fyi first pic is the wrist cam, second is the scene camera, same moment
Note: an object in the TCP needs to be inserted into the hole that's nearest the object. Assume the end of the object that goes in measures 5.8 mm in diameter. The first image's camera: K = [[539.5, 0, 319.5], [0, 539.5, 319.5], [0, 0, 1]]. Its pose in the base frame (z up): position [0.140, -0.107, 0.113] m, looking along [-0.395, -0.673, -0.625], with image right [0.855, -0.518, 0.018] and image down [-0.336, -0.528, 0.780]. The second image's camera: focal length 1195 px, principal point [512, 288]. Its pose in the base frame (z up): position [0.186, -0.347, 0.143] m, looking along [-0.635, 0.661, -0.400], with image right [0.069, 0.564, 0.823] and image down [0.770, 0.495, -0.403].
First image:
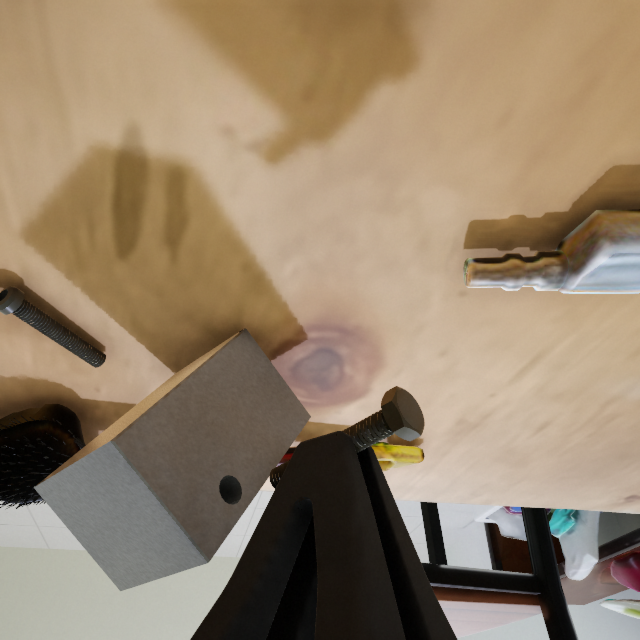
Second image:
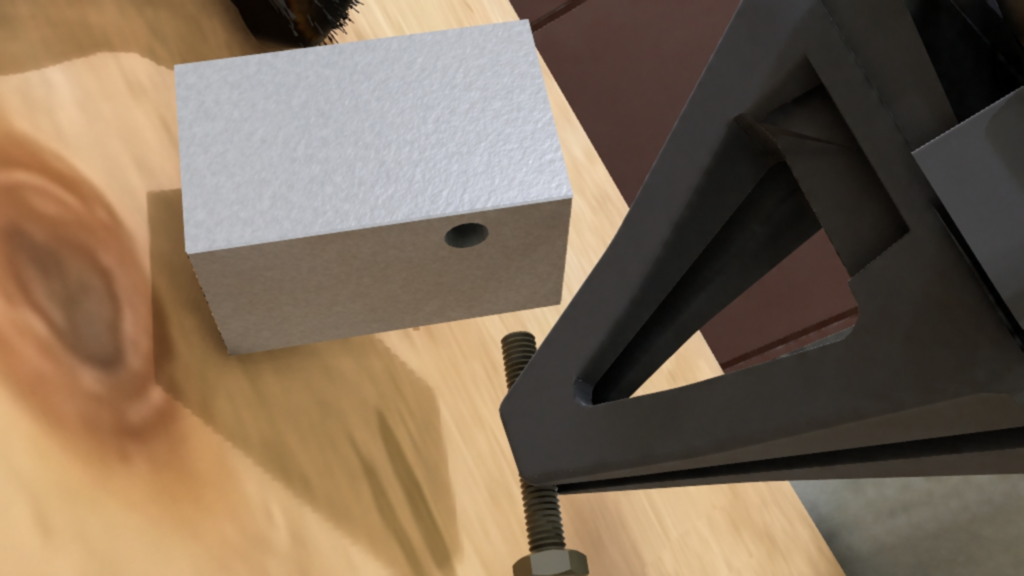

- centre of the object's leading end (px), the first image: [277, 480]
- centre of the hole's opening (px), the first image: [230, 489]
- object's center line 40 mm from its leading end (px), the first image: [406, 411]
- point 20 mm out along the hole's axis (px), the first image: [281, 468]
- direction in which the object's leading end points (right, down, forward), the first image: [-0.72, 0.50, 0.48]
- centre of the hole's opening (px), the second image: [466, 235]
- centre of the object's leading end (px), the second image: [517, 337]
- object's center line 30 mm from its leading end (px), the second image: [542, 512]
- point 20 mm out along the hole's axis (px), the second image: [486, 335]
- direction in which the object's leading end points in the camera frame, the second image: [-0.13, -0.89, 0.44]
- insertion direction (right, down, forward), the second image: [-0.18, -0.86, 0.48]
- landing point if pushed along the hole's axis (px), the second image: [494, 230]
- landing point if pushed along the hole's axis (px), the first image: [221, 502]
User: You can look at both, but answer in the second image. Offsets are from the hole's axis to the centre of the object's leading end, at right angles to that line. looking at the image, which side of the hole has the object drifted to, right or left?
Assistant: right
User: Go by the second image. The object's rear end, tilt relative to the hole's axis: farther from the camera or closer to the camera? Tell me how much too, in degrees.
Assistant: farther, 3 degrees
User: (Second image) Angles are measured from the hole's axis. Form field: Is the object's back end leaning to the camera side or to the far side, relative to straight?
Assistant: The back end leans 3° to the far side.
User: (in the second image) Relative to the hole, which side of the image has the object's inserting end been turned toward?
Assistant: Right
